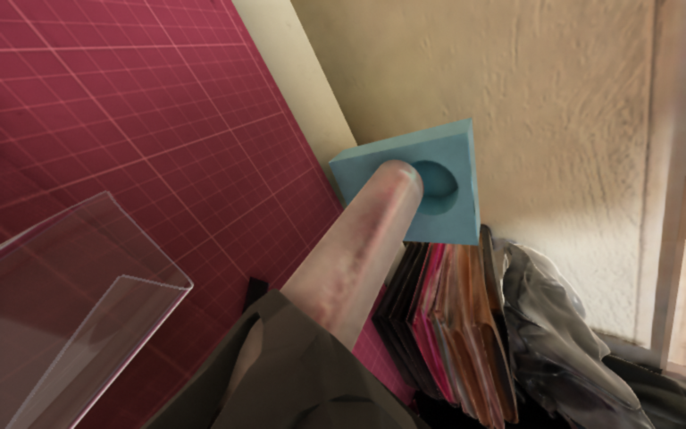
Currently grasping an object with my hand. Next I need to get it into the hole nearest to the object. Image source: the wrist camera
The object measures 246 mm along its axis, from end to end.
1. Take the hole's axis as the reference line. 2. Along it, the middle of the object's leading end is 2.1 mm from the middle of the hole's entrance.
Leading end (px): (398, 185)
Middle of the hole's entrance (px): (427, 189)
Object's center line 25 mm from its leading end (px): (387, 203)
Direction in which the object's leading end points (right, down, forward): [0.49, -0.60, 0.63]
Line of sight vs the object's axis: 36 degrees
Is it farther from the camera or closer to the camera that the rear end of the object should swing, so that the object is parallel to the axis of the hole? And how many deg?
1 degree closer
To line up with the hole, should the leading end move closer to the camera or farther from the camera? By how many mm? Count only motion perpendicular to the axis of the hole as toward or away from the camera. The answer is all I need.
5.2 mm closer
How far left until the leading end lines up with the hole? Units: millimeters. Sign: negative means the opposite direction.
-20.3
